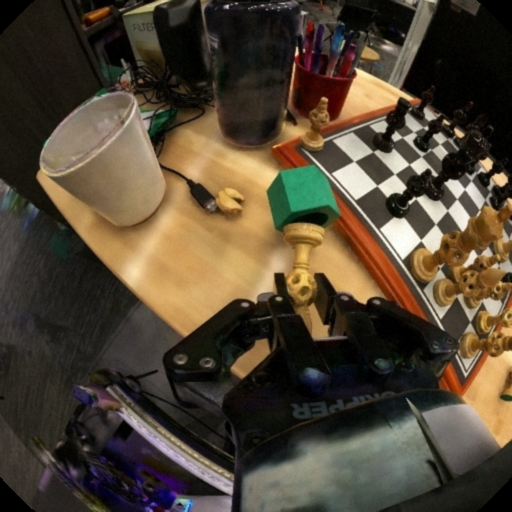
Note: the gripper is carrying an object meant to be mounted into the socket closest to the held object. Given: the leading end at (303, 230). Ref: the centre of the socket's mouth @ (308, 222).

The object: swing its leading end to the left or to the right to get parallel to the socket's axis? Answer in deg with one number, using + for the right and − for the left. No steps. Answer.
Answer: -17.0

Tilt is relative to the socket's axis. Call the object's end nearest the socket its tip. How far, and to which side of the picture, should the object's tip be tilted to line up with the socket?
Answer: 17.0° to the left

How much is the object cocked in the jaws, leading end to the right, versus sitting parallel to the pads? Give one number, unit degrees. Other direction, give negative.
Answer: 5.5

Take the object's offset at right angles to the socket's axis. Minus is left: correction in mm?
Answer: 5.2 mm

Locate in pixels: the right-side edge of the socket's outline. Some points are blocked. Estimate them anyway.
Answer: (328, 217)

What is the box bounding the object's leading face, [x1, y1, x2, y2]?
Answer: [283, 222, 324, 236]

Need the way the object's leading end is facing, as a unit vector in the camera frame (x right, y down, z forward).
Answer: [0.11, -0.97, 0.20]

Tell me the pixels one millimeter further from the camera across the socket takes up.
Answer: 0.5

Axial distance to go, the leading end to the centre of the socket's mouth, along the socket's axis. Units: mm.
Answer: 5.1 mm

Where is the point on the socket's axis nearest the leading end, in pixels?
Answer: (310, 228)

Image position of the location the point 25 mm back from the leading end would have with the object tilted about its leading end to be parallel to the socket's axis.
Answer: (311, 261)

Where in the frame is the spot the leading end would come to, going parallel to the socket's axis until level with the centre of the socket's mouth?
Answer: (302, 224)

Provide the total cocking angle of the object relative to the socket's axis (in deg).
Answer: 17.1
